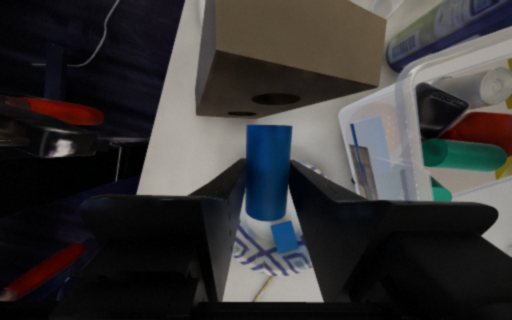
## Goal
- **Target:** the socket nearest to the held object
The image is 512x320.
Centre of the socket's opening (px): (275, 100)
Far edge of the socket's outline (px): (274, 105)
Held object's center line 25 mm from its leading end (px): (267, 163)
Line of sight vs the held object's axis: 89 deg
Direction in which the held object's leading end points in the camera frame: [0.03, -0.98, -0.21]
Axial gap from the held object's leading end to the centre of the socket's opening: 15 mm
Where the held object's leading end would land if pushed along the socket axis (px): (269, 100)
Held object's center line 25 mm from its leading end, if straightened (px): (268, 163)

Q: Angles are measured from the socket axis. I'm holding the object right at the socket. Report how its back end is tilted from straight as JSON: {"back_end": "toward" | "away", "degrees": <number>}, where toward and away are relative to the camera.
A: {"back_end": "away", "degrees": 4}

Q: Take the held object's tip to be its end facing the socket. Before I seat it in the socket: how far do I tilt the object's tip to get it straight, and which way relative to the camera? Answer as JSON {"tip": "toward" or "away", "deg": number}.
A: {"tip": "away", "deg": 4}

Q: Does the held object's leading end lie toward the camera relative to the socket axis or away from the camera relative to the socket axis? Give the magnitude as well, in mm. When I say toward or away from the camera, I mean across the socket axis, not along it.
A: Hard to tell from this view: probably between 3 mm toward and 9 mm away. I'd look again from closer, or from another side.
